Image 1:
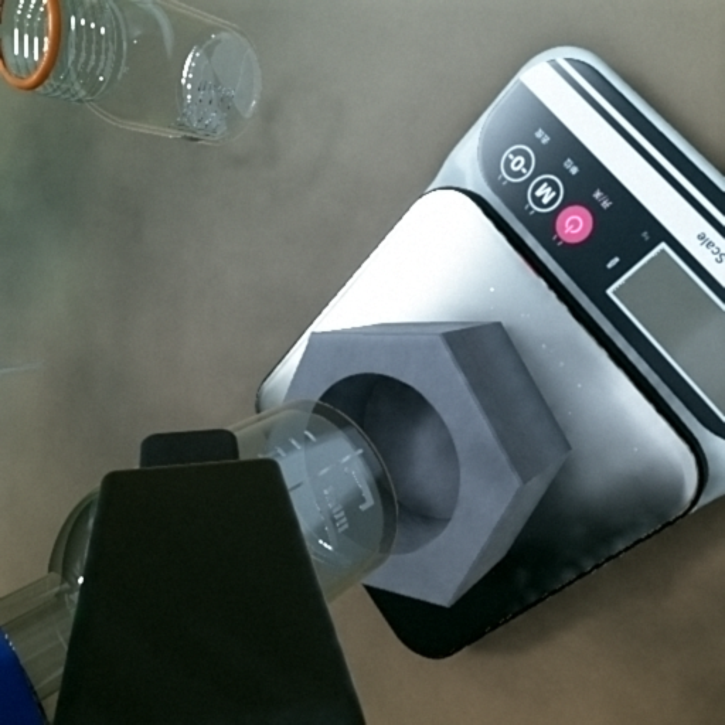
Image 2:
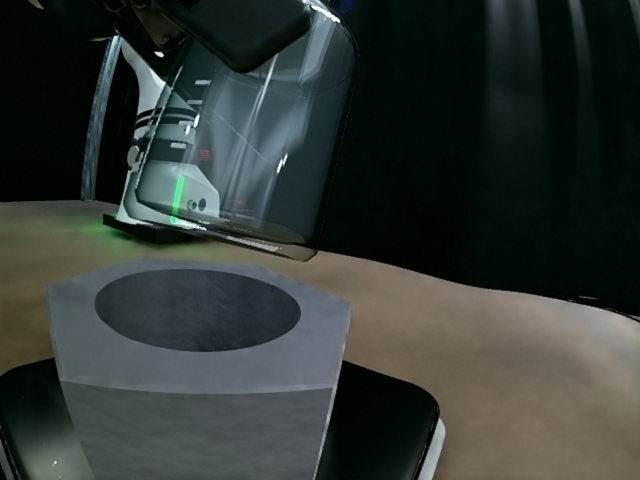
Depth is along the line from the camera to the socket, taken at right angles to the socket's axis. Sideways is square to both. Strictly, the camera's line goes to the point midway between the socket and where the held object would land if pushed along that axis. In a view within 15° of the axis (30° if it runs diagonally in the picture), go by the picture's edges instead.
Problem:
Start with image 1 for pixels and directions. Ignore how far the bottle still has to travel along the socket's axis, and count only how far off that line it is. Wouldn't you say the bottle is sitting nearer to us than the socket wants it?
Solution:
No

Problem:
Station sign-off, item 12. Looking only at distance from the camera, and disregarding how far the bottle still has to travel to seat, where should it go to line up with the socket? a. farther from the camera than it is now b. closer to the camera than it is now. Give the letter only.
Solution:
b

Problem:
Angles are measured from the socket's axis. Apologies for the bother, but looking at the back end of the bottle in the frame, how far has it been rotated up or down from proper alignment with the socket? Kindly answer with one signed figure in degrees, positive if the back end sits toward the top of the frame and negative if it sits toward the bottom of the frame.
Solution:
-5°

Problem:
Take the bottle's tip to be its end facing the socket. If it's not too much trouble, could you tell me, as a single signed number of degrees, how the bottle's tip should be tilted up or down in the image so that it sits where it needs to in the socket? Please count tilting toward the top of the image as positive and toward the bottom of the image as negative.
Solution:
-5°

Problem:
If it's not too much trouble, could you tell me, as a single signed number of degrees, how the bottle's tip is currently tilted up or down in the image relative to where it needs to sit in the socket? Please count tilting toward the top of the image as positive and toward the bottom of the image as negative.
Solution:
+5°

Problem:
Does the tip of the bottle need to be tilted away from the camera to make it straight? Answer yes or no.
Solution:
yes

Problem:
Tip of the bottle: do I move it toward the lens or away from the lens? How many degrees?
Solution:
Away from the lens, 13°

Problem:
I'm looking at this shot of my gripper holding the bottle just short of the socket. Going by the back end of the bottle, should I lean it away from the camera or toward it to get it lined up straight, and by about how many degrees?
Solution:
Toward the camera, 13°
